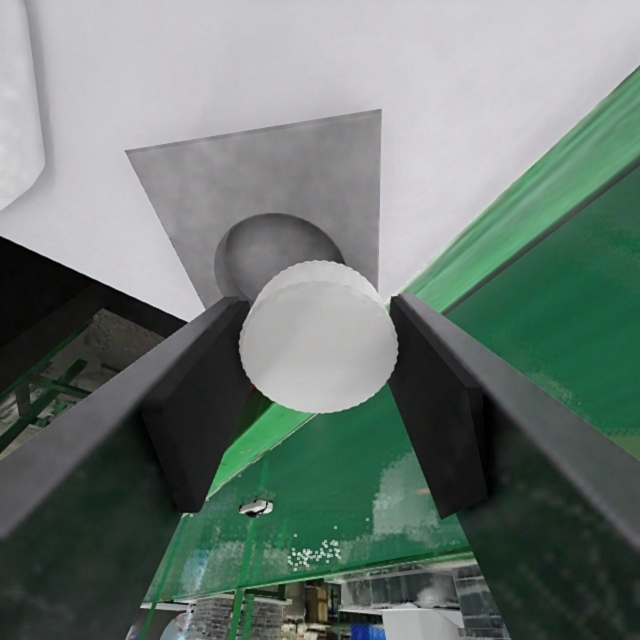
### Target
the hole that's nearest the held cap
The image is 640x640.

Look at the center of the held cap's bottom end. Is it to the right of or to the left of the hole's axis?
right
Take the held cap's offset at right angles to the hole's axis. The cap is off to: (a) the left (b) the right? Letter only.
b
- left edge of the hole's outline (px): [213, 269]
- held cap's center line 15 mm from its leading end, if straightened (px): [317, 359]
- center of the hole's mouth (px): [281, 281]
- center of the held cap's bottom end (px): [319, 322]
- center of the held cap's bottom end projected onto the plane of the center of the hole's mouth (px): [320, 300]
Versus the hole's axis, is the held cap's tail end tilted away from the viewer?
no
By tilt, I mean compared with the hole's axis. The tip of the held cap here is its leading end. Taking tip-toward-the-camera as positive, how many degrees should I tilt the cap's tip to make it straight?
12 degrees
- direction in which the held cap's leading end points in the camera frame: [0.01, -0.46, 0.89]
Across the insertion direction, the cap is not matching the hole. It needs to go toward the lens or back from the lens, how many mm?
Toward the lens, 5 mm.
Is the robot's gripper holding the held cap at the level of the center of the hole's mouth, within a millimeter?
no
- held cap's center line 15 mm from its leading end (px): [318, 350]
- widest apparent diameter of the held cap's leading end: 127 px
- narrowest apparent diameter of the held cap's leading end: 113 px
